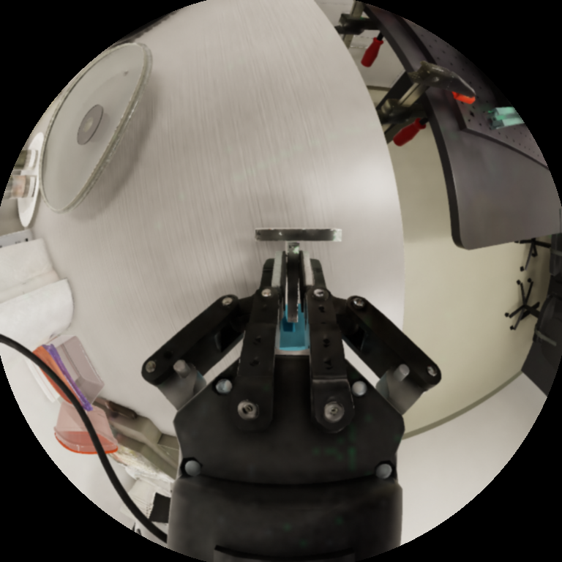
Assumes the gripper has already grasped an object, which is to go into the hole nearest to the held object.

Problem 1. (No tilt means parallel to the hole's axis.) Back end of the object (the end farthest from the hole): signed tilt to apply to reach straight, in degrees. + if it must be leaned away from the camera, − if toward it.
-23°
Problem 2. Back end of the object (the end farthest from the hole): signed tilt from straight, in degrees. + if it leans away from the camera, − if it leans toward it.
23°
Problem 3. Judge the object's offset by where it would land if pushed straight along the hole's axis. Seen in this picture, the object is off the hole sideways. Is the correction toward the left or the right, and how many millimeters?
Toward the left, 2.3 mm
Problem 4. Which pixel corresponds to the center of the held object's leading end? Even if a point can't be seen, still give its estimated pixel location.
[291, 318]
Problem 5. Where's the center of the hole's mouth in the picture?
[288, 324]
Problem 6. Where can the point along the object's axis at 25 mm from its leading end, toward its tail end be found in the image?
[291, 287]
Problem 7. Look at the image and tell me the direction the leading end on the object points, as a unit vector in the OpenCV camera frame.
[0.01, 0.95, 0.31]
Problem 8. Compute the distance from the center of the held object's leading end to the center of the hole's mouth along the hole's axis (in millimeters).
7.5
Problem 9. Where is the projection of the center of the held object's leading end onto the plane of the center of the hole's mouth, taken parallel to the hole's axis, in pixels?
[291, 324]
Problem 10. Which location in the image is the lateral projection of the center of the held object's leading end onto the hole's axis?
[288, 318]
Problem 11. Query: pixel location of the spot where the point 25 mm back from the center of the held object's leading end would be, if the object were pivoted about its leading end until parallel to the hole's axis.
[292, 295]
